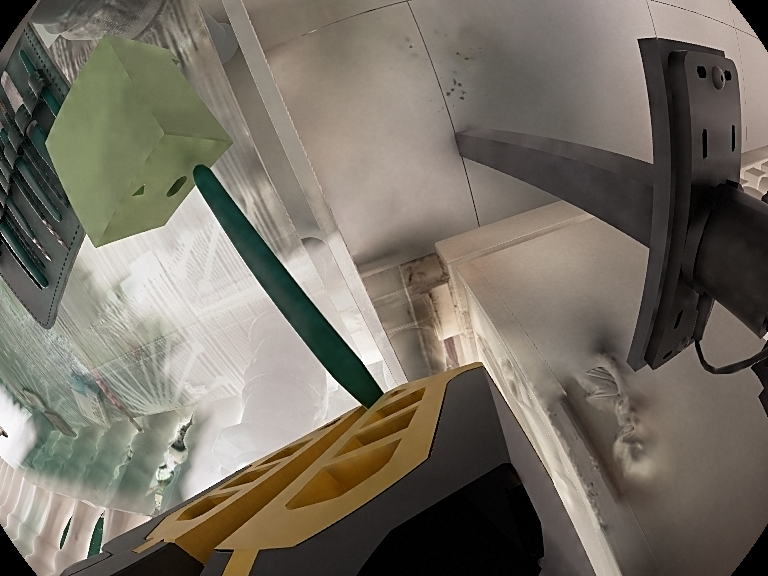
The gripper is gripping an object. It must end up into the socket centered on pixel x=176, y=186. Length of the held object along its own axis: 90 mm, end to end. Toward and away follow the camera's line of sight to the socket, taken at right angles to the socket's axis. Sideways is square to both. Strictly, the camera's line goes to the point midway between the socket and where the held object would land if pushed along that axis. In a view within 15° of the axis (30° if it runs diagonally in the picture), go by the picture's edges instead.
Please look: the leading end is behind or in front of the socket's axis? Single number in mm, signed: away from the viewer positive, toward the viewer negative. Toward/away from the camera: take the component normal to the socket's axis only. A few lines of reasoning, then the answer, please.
Leading end at (197, 167), socket at (176, 186)
Gap along the axis ≈ 2.2 mm
Pushed straight in, it lands at (192, 161)
Its miss has a component of 9.7 px toward the viewer
Scale that way ≈ 1.56 px/mm
Offset = 9.7 / 1.56 = 6.2 mm
=> -6.2
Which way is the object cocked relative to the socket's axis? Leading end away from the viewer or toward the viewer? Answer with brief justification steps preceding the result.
Leading end at (197, 167)
50 mm back along its center line: (316, 331)
If it were straight, that would be at (321, 322)
The difference has a component of 3.1 px toward the viewer
At about 0.88 px/mm, that's 3.1 / 0.88 = 3.5 mm
Its rear end leans asin(3.5 / 50) = 4° that way, so its leading end points away from the viewer
=> away
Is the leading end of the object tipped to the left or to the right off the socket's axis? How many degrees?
3° right
